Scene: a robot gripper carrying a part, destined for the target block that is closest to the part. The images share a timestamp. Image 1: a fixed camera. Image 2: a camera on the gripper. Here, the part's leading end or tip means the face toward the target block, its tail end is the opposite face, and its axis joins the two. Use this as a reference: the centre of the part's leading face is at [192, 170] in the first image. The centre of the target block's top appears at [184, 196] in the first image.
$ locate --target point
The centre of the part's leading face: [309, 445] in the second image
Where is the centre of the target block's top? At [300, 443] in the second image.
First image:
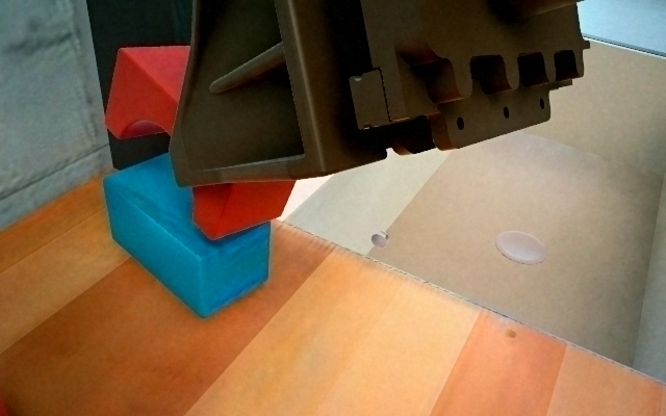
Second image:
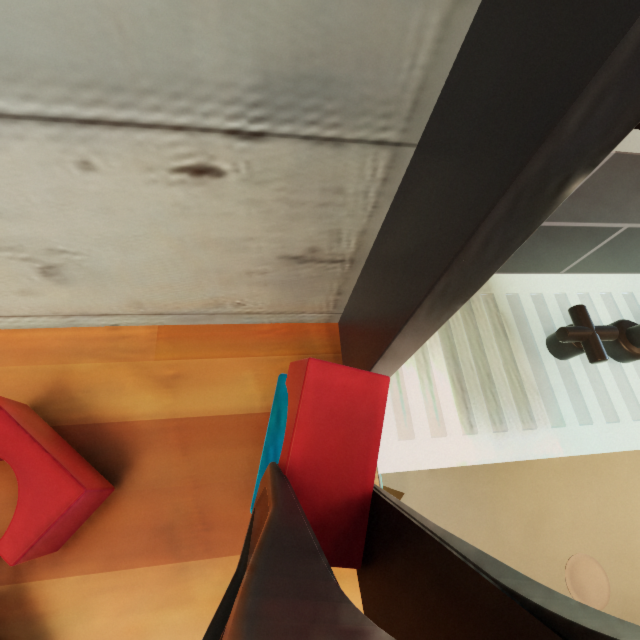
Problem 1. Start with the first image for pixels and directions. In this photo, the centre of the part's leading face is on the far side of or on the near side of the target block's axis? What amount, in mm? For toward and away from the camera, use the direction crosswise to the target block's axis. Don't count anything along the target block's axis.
far side, 0.6 mm
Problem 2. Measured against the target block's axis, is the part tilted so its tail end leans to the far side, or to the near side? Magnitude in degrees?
near side, 5°
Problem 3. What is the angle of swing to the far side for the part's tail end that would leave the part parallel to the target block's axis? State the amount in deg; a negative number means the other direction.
5
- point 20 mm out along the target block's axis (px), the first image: [180, 145]
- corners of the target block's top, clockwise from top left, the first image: [99, 175], [172, 148], [273, 217], [199, 256]
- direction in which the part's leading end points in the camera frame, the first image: [-0.38, 0.74, 0.55]
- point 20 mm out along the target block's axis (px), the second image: [305, 437]
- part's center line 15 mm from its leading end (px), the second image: [321, 453]
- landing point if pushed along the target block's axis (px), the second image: [306, 447]
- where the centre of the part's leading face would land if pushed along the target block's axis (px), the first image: [193, 194]
